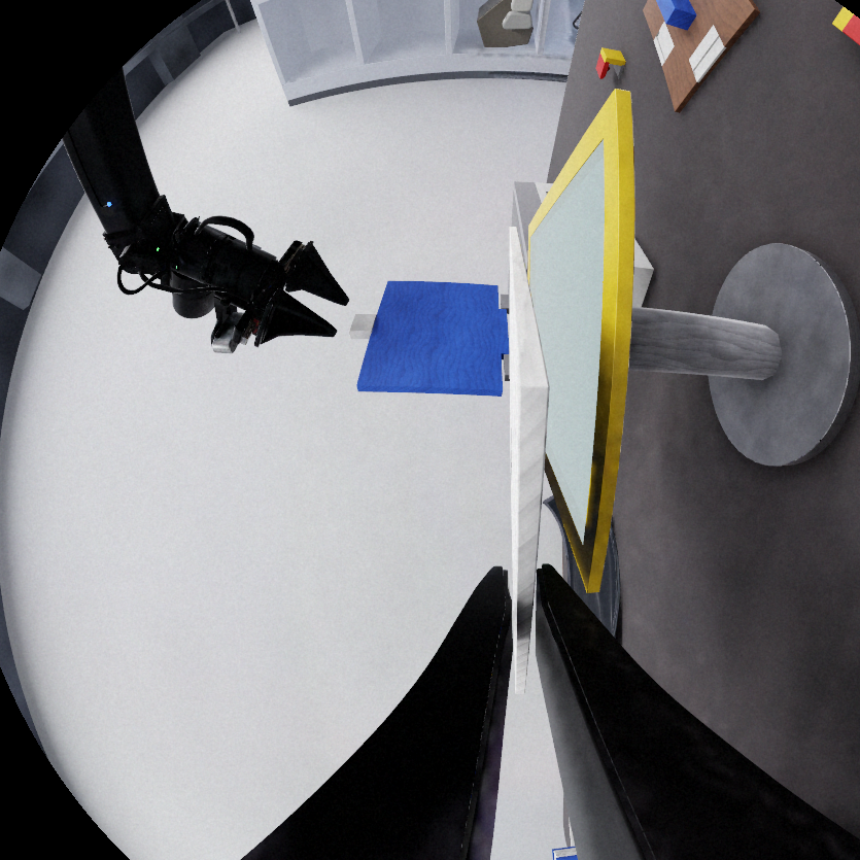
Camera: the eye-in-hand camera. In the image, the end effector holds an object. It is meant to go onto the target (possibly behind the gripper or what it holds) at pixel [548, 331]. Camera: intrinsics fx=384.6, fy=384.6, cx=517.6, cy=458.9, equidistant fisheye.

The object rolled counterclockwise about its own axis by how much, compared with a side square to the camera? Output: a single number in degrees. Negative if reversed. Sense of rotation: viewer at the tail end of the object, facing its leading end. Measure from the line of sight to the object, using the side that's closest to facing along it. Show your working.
Across its leading end, its midline runs from (518, 525) to (522, 253)
Square to the camera, that would run from (521, 574) to (519, 265)
So it's rolled about 35° clockwise
Answer: -35
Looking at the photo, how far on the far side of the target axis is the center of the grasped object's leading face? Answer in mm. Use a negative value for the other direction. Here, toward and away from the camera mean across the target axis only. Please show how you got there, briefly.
Leading end at (520, 419), target at (548, 331)
Gap along the axis ≈ 10.9 mm
Pushed straight on, it lands at (554, 419)
Its miss has a component of 5.8 px toward the camera
Scale that way ≈ 0.51 px/mm
Offset = 5.8 / 0.51 = 11.4 mm
Answer: -11.4
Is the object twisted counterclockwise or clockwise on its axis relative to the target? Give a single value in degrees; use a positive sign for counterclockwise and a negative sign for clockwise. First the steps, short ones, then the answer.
Across its leading end, its midline runs from (518, 525) to (522, 253)
Matched to the target, that would run from (520, 553) to (520, 252)
So it's rolled about 18° clockwise
Answer: -18
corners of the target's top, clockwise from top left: (615, 85), (586, 596), (525, 418), (528, 225)
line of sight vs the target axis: 81°
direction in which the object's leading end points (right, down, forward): [1.00, -0.01, 0.02]
